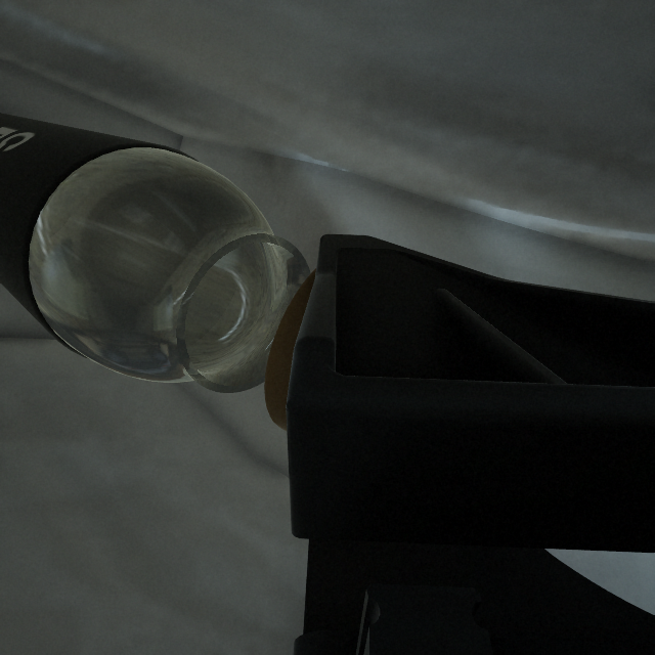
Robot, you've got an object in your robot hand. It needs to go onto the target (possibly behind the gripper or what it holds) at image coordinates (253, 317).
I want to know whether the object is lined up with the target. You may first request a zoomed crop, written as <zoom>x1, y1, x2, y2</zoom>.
<zoom>150, 110, 520, 480</zoom>
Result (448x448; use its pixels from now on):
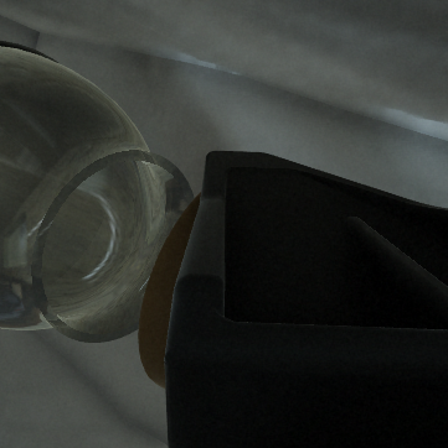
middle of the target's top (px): (124, 250)
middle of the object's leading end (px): (211, 278)
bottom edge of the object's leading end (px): (161, 384)
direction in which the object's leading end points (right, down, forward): [-0.82, -0.36, 0.44]
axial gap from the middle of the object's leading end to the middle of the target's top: 8.7 mm
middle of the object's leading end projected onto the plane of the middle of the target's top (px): (184, 265)

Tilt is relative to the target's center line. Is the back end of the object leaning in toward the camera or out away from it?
away

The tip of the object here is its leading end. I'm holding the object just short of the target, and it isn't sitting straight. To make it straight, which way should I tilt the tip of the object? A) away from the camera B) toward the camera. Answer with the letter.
A

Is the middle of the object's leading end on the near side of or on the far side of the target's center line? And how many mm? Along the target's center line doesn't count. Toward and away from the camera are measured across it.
far side, 18.6 mm

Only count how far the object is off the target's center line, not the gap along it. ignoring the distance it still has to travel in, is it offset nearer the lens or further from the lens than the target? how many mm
further from the lens, 18.6 mm
